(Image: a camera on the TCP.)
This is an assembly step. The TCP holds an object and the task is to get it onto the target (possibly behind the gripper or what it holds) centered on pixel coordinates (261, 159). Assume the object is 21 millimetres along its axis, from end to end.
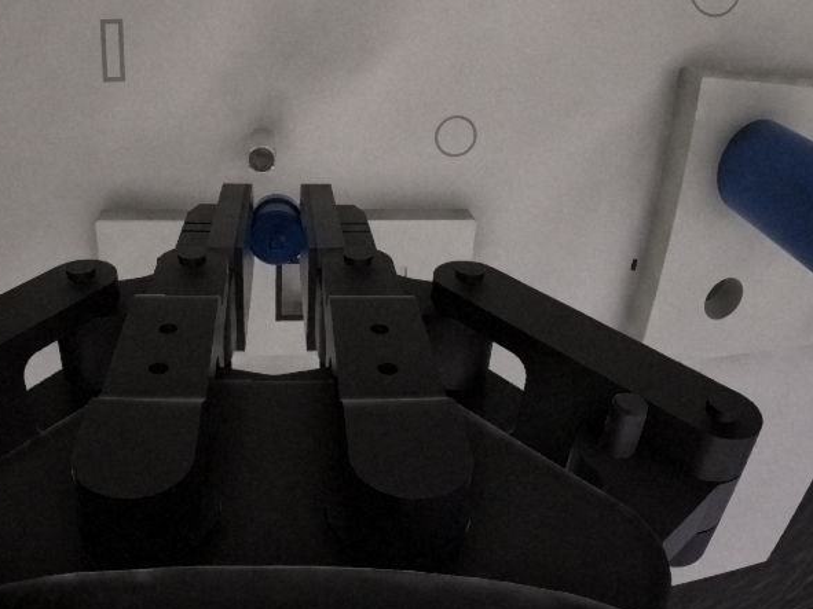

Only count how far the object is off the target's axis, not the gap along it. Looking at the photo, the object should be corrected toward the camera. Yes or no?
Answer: Yes
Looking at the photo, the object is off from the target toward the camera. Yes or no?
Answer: No
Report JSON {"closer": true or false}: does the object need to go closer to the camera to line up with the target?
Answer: {"closer": true}
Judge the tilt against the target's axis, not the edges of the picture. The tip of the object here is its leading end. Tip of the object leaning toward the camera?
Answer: No
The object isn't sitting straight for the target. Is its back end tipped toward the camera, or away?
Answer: Toward
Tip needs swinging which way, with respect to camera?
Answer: Toward the camera.
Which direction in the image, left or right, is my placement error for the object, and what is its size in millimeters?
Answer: Right, 4 mm
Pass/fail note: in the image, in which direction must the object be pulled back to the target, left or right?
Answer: Left
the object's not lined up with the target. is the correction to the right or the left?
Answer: to the left
